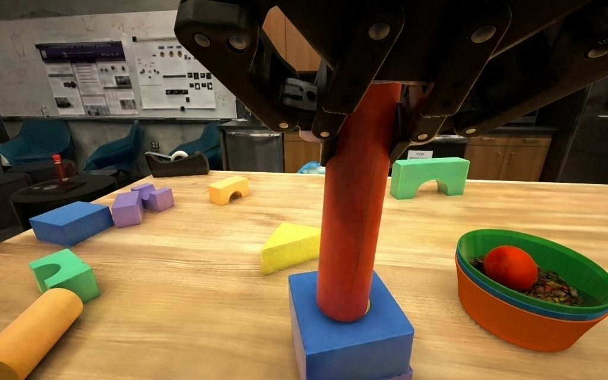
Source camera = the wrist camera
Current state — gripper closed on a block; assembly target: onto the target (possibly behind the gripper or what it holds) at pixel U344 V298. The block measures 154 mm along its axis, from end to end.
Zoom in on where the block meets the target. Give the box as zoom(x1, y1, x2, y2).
zoom(170, 140, 410, 380)
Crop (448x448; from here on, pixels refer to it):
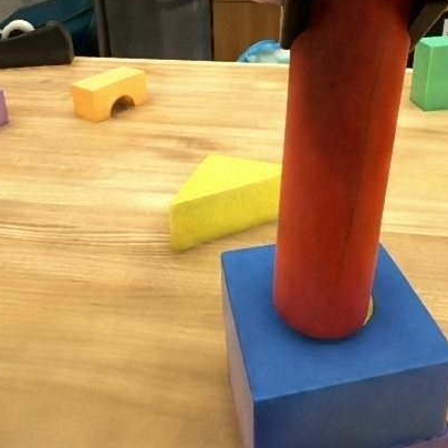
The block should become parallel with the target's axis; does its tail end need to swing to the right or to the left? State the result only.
Left
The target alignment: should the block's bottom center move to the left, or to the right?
Right
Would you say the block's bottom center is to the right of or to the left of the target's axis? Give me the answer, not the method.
Left
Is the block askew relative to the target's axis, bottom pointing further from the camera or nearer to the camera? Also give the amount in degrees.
1 deg further
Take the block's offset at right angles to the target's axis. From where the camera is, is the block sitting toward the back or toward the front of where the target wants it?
front
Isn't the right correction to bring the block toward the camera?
No
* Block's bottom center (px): (319, 300)
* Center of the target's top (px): (325, 296)
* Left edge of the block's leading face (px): (273, 293)
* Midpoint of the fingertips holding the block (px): (343, 25)
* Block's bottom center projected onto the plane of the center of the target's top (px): (319, 306)
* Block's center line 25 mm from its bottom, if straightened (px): (322, 248)
